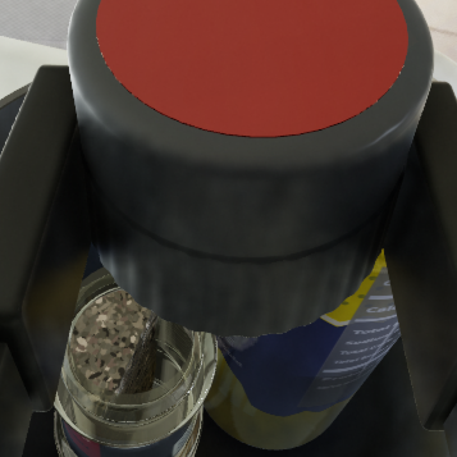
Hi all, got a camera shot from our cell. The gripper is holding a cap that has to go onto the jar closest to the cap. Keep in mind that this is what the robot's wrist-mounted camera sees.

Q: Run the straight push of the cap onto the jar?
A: No. Swing the cap's tail end 5° to the right, pivoting on its leading end. Shift the cap 16 mm to the left and 4 mm further from the camera. Then push it straight on.
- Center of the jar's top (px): (132, 327)
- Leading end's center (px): (237, 191)
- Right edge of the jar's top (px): (207, 335)
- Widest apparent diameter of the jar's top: 153 px
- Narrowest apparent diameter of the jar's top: 143 px
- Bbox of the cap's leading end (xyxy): [86, 83, 386, 338]
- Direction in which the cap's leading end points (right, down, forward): [-0.05, 0.68, 0.73]
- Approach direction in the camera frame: [-0.12, 0.67, 0.73]
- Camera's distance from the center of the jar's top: 15.6 cm
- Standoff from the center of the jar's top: 64 mm
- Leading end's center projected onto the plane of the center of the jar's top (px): (200, 353)
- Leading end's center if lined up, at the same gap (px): (136, 156)
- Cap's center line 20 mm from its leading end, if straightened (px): (258, 102)
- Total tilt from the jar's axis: 5°
